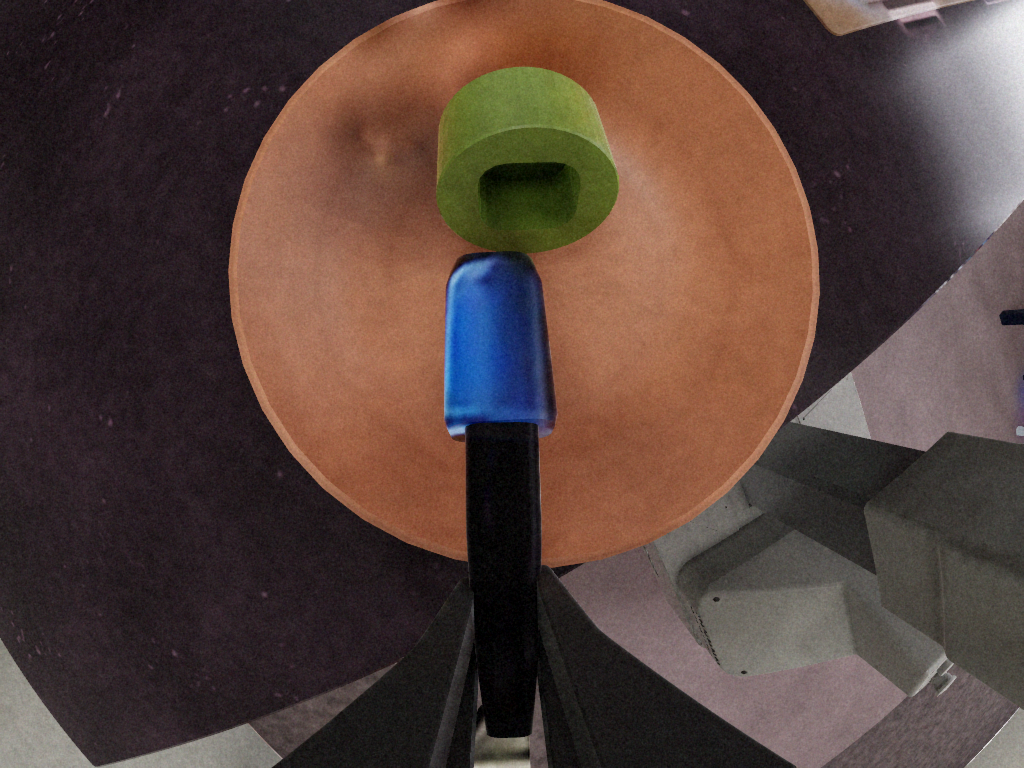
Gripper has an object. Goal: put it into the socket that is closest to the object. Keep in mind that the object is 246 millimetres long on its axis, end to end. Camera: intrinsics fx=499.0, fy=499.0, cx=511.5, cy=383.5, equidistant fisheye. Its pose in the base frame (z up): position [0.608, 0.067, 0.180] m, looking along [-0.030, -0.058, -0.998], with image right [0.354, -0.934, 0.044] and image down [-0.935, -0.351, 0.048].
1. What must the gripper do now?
Swing the object's rear end 6 degrees closer to the camera, pivoting on its leading end. Shift the object 11 mm right and 2 mm closer to the camera. Then guide it straight in.

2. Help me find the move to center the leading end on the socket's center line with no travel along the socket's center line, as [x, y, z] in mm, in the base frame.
[5.9, -9.6, 3.0]

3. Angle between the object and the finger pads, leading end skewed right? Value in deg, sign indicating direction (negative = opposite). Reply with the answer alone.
-2

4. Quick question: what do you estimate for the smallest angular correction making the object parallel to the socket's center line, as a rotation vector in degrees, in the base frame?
[-2, 6, 0]

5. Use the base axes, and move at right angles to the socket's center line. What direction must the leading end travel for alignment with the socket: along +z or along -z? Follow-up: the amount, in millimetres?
+z, 3 mm

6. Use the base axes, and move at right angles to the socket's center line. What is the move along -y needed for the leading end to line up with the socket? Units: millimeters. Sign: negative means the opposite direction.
10

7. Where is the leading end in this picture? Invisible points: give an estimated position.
(492, 266)

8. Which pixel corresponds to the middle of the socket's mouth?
(528, 198)

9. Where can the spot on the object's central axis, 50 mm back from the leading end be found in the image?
(503, 460)

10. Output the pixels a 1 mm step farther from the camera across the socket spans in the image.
2.5

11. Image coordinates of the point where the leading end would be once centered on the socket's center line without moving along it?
(536, 256)

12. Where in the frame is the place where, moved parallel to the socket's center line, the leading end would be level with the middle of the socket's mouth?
(488, 208)
